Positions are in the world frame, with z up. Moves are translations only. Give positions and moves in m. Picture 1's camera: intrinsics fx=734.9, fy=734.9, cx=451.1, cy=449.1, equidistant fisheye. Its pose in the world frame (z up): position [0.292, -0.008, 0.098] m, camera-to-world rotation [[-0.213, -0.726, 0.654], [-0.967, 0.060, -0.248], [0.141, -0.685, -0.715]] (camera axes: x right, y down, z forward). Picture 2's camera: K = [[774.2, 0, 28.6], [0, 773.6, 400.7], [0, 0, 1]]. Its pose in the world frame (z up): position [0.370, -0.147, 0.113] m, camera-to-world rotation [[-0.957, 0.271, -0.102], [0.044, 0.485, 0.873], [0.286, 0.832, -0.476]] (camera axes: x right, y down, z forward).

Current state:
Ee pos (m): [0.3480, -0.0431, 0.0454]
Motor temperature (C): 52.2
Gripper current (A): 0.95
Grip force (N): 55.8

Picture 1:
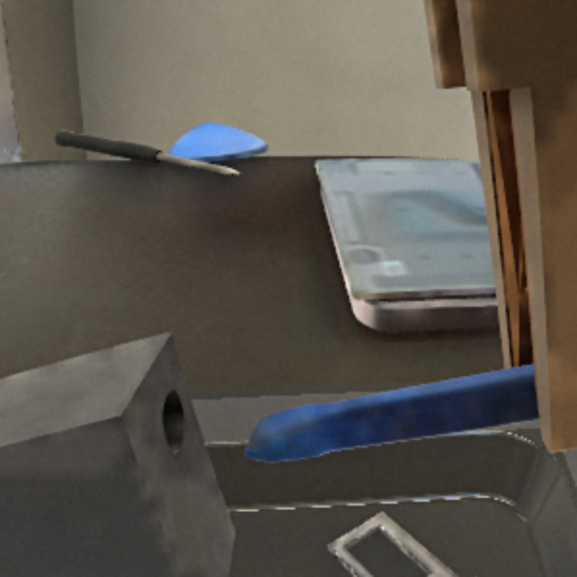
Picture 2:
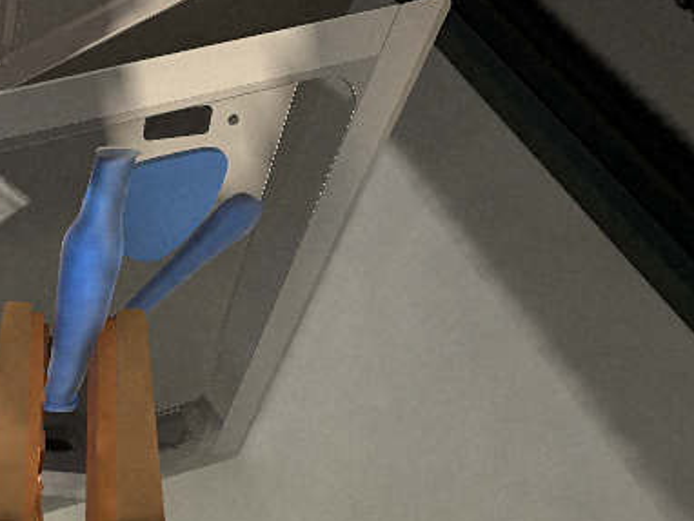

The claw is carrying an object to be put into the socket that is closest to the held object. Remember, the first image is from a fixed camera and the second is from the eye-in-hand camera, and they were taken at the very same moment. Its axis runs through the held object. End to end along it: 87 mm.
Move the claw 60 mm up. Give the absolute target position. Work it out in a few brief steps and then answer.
Now at [0.3480, -0.0431, 0.0454]
Move by [0.0000, 0.0000, 0.0600]
x: 0.3480 + 0.0000 = 0.3480
y: -0.0431 + 0.0000 = -0.0431
z: 0.0454 + 0.0600 = 0.1054
=> [0.3480, -0.0431, 0.1054]
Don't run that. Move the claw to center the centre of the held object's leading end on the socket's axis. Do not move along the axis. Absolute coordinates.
[0.3489, -0.0421, 0.0500]
